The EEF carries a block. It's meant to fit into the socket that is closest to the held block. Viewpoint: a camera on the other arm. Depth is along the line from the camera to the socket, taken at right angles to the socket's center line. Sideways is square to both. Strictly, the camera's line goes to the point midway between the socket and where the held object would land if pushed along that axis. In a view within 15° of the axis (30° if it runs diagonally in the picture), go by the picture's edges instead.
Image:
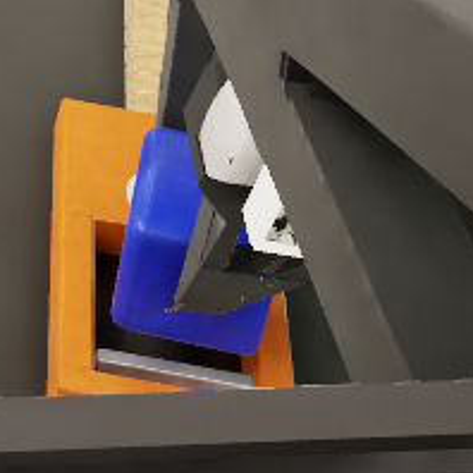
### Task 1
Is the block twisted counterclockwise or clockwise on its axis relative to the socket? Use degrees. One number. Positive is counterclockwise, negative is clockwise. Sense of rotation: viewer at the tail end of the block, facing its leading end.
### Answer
-8.5
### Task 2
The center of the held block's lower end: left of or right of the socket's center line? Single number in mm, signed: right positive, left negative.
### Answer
3
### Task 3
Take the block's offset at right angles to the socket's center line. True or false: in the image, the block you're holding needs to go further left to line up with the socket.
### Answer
True
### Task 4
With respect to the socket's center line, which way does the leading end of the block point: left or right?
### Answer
Right
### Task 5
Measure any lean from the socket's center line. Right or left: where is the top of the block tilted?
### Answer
left
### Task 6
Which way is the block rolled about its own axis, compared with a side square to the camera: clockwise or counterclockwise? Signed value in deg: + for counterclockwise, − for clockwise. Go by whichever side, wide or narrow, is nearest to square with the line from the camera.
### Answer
2.5
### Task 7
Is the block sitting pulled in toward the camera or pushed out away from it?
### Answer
Pushed out away from the camera, 4 mm.
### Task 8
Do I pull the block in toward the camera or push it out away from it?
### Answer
Pull it in toward the camera, 4 mm.
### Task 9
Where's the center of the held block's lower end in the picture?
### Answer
(190, 291)
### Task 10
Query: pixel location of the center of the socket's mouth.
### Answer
(173, 304)
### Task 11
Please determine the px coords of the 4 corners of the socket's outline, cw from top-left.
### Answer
(93, 216), (247, 244), (262, 401), (92, 370)
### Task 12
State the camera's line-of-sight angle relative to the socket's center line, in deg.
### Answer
44.1°
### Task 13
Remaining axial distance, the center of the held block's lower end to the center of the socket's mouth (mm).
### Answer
3 mm
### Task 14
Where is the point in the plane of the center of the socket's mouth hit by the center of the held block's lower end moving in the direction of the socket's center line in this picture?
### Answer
(187, 299)
